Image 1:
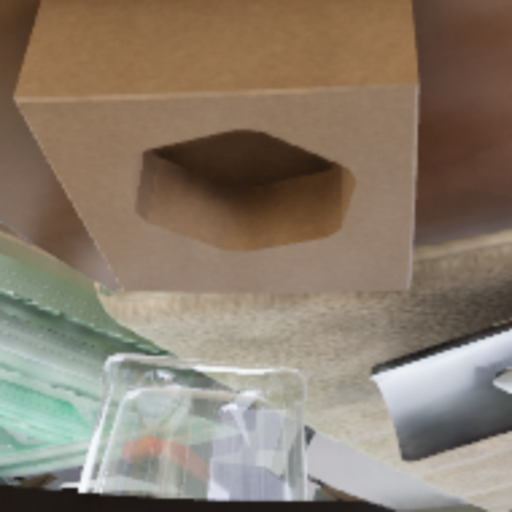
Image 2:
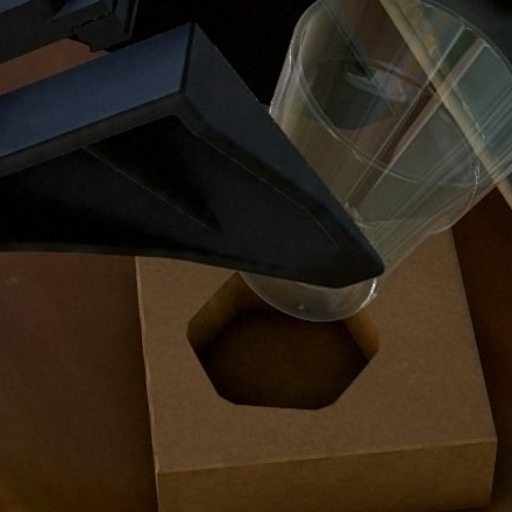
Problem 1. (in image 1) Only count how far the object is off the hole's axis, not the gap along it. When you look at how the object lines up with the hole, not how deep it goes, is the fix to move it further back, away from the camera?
No

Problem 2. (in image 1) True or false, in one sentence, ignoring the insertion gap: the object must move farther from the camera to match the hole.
False, it must not move farther from the camera.

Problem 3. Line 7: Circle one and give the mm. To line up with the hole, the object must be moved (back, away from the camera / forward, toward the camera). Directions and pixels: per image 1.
Forward, toward the camera, 4.4 mm

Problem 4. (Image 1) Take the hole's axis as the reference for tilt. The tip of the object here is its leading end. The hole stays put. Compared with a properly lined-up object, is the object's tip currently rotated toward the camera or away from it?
The tip is rotated 22° toward the camera.

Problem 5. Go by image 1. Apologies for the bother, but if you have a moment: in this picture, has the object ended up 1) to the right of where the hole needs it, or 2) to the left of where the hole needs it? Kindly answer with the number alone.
2

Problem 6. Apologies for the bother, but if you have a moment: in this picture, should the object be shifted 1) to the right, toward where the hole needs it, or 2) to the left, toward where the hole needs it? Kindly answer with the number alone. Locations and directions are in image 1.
1
